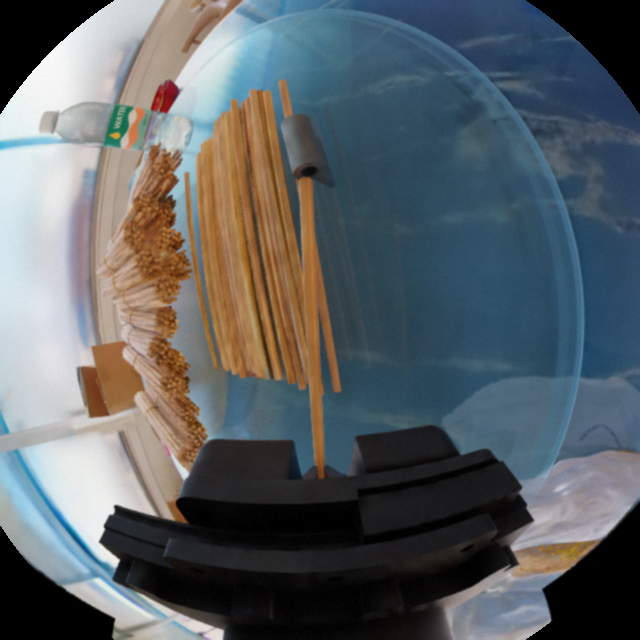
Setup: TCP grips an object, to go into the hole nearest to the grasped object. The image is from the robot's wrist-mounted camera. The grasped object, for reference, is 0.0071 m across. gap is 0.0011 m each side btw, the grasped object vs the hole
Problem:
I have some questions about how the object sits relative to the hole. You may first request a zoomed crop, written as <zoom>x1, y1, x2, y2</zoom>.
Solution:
<zoom>250, 150, 350, 250</zoom>
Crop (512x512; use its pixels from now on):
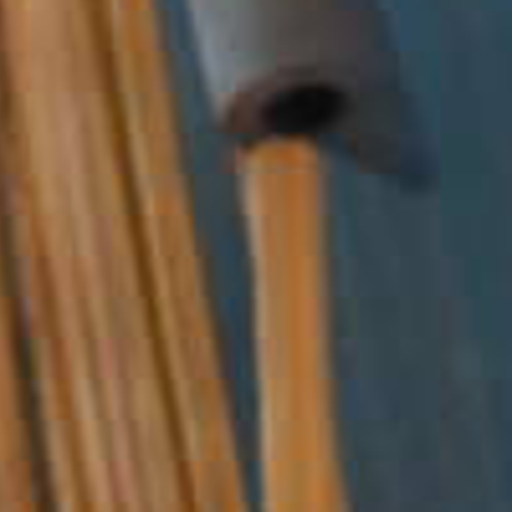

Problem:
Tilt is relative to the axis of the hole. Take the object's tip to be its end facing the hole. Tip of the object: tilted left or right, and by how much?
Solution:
Right by 11°

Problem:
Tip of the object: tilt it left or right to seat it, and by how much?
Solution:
Left by 11°

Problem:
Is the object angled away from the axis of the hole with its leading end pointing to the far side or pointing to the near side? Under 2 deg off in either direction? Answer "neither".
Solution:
near side

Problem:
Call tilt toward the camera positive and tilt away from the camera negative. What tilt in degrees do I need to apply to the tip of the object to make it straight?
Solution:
-5°

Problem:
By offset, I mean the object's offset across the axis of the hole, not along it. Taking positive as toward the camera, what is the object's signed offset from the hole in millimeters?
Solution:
-2.0 mm

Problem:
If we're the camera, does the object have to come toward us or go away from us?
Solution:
toward us

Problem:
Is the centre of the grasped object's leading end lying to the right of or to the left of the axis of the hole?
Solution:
left

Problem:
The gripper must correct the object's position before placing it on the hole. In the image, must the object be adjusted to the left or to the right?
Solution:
To the right

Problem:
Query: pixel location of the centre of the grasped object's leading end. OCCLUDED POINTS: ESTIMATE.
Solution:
[285, 151]

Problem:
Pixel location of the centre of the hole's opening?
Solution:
[303, 110]

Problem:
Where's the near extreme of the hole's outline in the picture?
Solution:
[297, 87]

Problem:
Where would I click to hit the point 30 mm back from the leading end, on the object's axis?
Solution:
[295, 412]

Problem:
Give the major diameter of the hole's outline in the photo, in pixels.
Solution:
88 px

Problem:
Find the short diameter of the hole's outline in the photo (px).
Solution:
46 px

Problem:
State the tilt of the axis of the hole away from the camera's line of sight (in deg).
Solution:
56 deg

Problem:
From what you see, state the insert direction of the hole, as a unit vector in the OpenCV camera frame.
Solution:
[-0.23, -0.97, 0.03]

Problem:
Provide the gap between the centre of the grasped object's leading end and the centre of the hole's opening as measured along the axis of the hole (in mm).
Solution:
3.4 mm

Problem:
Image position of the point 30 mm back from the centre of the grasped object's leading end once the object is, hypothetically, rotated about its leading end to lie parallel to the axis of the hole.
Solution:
[348, 396]

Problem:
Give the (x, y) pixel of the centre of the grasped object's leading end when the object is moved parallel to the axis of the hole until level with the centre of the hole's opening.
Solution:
[278, 126]

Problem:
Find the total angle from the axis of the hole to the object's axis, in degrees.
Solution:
12 deg
